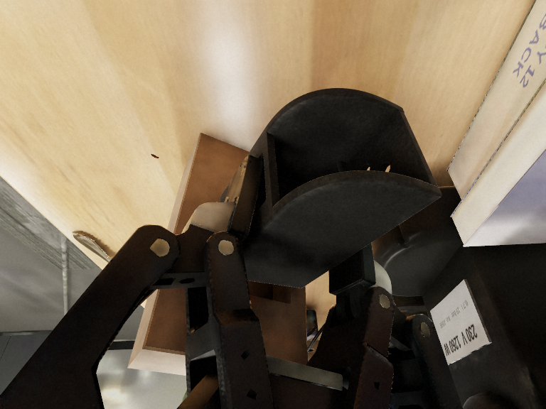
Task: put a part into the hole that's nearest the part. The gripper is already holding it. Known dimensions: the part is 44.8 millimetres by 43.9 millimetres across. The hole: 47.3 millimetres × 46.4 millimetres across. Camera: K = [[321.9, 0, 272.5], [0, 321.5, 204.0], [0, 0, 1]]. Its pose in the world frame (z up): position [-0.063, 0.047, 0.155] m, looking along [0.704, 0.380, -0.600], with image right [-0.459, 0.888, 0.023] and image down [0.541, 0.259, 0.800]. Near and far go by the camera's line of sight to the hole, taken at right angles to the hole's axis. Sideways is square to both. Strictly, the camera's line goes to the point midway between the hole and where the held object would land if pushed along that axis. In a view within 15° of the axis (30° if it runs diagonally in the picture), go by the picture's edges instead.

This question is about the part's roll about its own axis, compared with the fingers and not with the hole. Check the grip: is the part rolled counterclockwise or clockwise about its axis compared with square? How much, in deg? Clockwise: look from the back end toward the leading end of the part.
counterclockwise, 9°
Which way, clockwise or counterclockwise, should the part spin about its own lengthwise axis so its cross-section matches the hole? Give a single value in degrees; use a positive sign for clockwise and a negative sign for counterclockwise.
6
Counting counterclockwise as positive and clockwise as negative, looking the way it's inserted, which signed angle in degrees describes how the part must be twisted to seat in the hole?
-6°
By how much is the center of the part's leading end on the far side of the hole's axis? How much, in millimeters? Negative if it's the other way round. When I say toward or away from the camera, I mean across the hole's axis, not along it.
2.0
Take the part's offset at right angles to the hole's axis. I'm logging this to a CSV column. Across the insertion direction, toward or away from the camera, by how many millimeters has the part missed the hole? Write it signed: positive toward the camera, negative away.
-2.0
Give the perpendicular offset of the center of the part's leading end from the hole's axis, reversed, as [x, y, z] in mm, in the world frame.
[0.0, -1.0, 1.8]
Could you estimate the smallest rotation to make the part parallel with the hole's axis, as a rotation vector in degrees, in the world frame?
[0, 0, 1]
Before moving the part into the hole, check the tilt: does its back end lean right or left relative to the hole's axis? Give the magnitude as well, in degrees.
right, 1°
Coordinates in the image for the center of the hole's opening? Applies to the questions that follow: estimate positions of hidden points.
(251, 251)
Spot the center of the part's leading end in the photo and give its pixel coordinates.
(260, 241)
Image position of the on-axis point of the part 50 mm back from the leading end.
(317, 183)
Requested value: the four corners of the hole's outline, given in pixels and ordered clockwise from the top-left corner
(215, 201), (290, 226), (290, 304), (200, 283)
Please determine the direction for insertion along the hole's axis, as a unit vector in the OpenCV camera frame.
[-0.46, 0.54, 0.70]
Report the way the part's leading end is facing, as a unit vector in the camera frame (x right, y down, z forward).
[-0.48, 0.53, 0.70]
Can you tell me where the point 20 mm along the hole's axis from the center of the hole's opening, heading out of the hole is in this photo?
(269, 232)
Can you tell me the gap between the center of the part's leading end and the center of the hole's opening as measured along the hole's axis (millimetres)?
8.3 mm
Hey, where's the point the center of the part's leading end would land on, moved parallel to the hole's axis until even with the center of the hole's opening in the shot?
(253, 248)
